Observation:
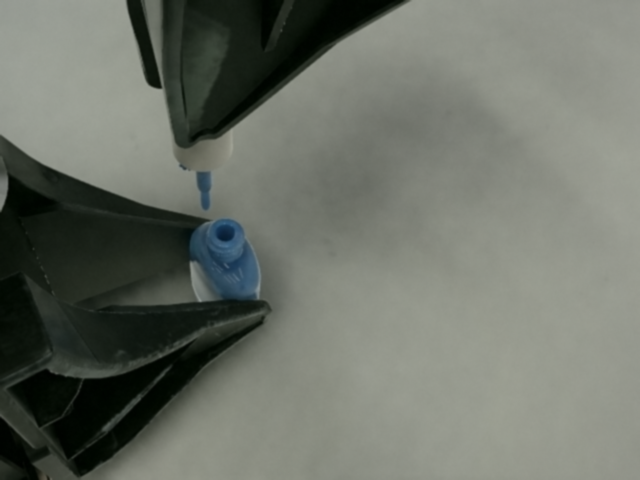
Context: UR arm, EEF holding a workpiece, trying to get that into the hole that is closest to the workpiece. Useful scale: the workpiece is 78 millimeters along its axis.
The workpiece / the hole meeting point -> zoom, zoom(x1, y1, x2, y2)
zoom(150, 130, 260, 240)
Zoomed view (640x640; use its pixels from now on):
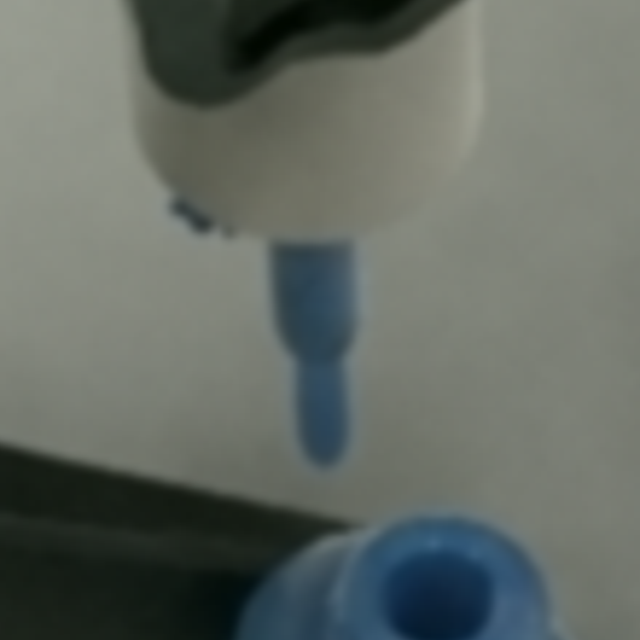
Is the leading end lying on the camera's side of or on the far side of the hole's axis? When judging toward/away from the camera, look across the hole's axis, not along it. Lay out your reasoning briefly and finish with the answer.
Leading end at [324, 459], hole at [438, 597]
Gap along the axis ≈ 2.1 mm
Pushed straight in, it lands at [325, 478]
Its miss has a component of 119.2 px away from the camera
Scale that way ≈ 15.42 px/mm
Offset = 119.2 / 15.42 = 7.7 mm
Answer: far side
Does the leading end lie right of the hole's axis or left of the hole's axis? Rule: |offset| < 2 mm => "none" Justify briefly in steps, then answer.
Leading end at [324, 459], hole at [438, 597]
Gap along the axis ≈ 2.1 mm
Pushed straight in, it lands at [325, 478]
Its miss has a component of 111.4 px left
Scale that way ≈ 17.95 px/mm
Offset = 111.4 / 17.95 = 6.2 mm
Answer: left
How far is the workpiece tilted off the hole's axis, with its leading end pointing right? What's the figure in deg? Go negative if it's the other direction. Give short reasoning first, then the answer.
Leading end at [324, 459]
30 mm back along its center line: [307, 152]
If it were straight, that would be at [312, 147]
The difference has a component of 4.8 px left
At about 20.68 px/mm, that's 4.8 / 20.68 = 0.2 mm
Its back end leans asin(0.2 / 30) = 0° that way
Answer: 0
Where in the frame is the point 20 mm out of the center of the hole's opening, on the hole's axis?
[441, 410]
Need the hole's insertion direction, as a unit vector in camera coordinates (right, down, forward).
[-0.14, 0.47, 0.87]
